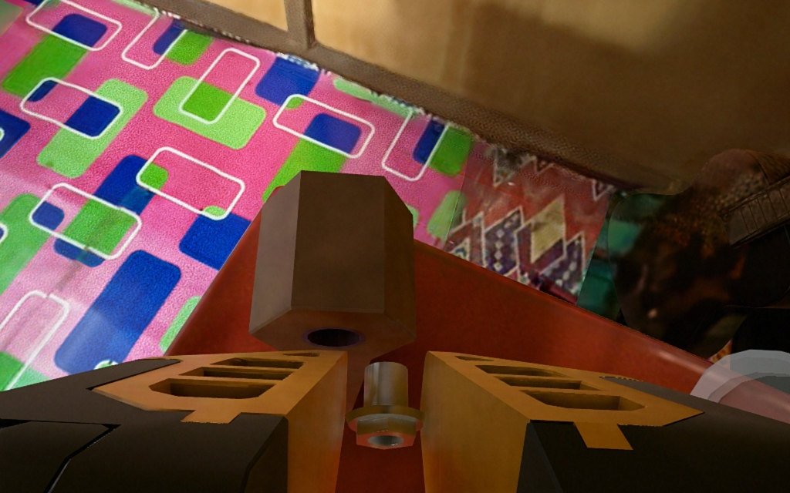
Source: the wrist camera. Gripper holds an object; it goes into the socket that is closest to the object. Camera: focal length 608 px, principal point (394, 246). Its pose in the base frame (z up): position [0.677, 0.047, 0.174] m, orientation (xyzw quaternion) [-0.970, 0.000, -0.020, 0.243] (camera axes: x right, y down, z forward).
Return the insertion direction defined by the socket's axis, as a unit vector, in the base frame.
[0.00, 1.00, 0.00]
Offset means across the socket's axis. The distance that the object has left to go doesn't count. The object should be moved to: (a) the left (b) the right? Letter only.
a
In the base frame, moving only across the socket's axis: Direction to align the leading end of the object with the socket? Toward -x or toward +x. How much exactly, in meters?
0.0099 m -x
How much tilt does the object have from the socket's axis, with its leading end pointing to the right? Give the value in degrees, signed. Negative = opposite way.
1
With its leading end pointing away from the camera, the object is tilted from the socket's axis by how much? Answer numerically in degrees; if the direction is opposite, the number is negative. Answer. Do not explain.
5
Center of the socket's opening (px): (333, 338)
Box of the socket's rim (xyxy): [307, 328, 360, 346]
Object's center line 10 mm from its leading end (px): (385, 423)
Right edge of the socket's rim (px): (360, 338)
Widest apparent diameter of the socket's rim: 53 px
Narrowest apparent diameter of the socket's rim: 18 px
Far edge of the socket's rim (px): (334, 346)
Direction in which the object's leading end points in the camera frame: [0.00, -0.84, 0.55]
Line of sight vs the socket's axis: 70°
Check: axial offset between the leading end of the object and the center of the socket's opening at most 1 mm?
No
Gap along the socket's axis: 0.0061 m
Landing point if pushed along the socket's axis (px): (386, 338)
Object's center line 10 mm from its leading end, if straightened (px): (386, 425)
